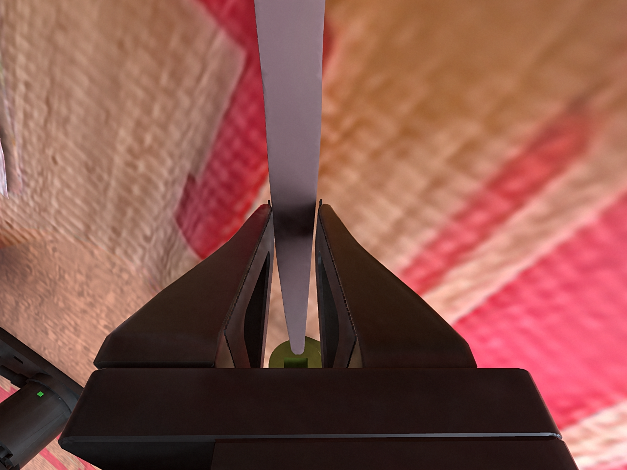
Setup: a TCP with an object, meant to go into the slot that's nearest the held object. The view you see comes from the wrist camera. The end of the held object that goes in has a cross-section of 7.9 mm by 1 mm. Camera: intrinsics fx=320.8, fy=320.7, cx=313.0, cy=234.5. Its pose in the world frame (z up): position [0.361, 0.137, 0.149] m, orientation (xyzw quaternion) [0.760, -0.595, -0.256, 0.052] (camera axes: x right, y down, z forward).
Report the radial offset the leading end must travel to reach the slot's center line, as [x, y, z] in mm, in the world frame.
[-0.5, -0.1, 1.9]
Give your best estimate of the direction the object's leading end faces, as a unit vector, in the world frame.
[-0.99, -0.10, -0.13]
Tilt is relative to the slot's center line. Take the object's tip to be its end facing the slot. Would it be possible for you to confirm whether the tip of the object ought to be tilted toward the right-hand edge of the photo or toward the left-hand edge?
It ought to be tilted toward the left-hand edge.
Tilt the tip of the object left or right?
Left
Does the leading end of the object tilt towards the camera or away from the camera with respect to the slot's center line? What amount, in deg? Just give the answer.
towards, 8 deg
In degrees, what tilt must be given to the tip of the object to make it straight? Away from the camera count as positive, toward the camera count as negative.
+8°
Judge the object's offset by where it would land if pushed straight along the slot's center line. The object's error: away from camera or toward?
Away from the camera.
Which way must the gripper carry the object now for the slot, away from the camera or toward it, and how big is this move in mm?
Toward the camera, 2 mm.
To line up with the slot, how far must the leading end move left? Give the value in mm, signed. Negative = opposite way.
0
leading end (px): (297, 354)
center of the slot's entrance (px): (296, 363)
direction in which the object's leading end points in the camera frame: [-0.02, 0.84, 0.54]
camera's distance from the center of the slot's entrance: 18.1 cm
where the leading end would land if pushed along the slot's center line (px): (297, 360)
